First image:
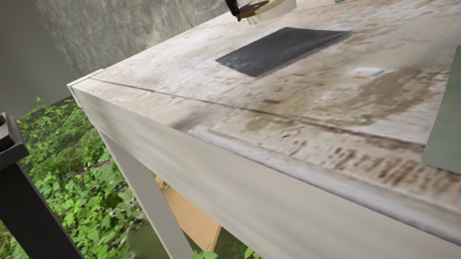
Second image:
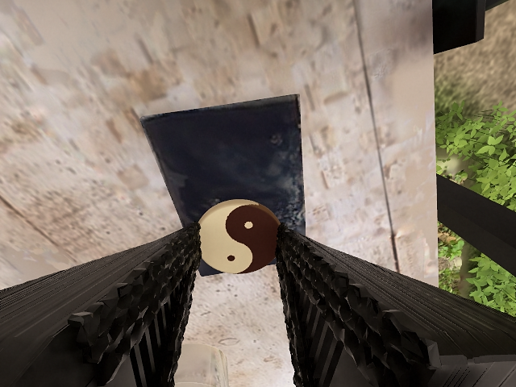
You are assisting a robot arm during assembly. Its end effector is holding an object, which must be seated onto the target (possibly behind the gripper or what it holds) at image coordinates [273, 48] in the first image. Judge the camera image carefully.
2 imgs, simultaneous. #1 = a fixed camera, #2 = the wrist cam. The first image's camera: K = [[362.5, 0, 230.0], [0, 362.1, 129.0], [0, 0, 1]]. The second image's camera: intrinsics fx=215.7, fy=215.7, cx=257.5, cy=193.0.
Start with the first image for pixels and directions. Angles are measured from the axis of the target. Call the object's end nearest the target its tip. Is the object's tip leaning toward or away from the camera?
It's leaning away from the camera.
